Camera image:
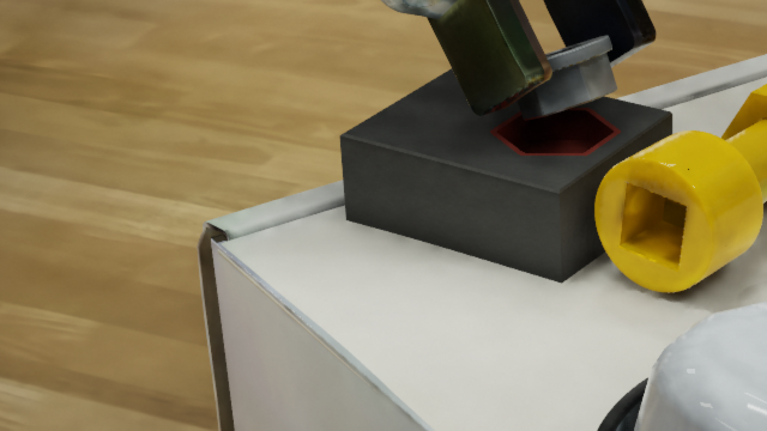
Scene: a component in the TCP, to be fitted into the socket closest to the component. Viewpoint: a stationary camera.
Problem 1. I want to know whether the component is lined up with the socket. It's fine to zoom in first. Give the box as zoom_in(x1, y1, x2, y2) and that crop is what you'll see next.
zoom_in(430, 0, 710, 280)
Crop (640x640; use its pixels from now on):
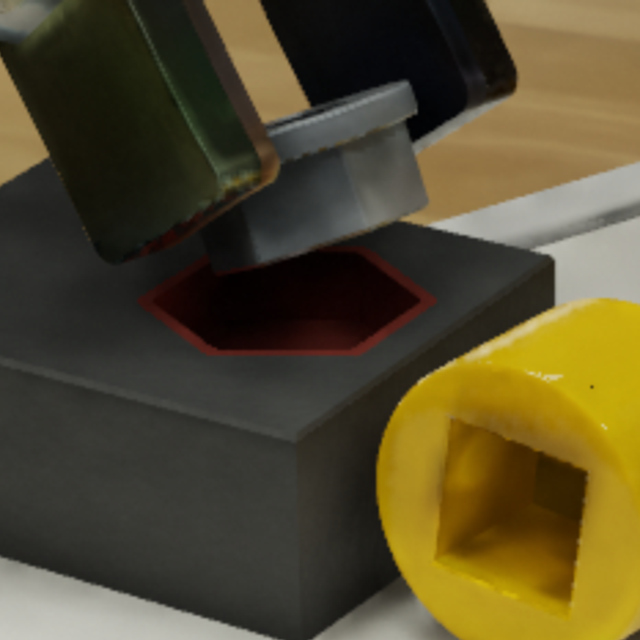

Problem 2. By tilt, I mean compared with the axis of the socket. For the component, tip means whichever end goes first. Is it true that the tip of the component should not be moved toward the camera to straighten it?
Yes
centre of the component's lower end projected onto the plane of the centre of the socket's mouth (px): x=324, y=303

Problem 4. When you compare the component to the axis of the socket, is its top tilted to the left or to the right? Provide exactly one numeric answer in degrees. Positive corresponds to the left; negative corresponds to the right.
17

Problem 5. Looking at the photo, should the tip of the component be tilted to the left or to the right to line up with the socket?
To the left.
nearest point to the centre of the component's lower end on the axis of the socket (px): x=284, y=238
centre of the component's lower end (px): x=322, y=241
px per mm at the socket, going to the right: 10.7

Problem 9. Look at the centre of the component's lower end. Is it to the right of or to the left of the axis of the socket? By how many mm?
3.5 mm right

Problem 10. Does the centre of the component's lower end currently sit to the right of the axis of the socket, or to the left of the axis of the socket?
right
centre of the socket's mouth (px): x=286, y=300
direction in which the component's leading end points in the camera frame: [0.32, 0.94, 0.07]

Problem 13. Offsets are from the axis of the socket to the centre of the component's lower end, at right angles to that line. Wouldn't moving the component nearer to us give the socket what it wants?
No
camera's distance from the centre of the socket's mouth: 48.8 cm
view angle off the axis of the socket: 65 degrees
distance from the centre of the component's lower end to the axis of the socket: 3.7 mm
